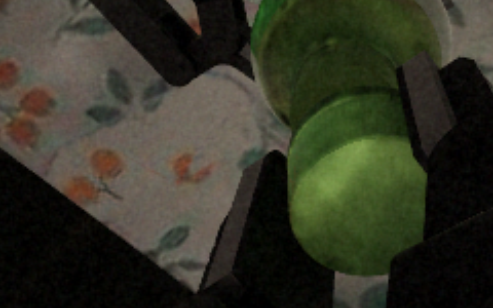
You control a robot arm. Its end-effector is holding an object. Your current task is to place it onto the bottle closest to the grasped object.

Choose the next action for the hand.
Swing the object's tail end 7 degrees left and 10 degrees closer to the camera, pivoting on its leading end. Shift the object 4.5 mm left and 0.6 mm farther from the camera. Then slide it straight on.
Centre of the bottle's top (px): [345, 118]
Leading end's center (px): [365, 153]
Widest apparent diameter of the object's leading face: 156 px
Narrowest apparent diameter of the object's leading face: 130 px
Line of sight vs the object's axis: 36 degrees
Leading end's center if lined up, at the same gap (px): [342, 155]
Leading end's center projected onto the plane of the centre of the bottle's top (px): [366, 117]
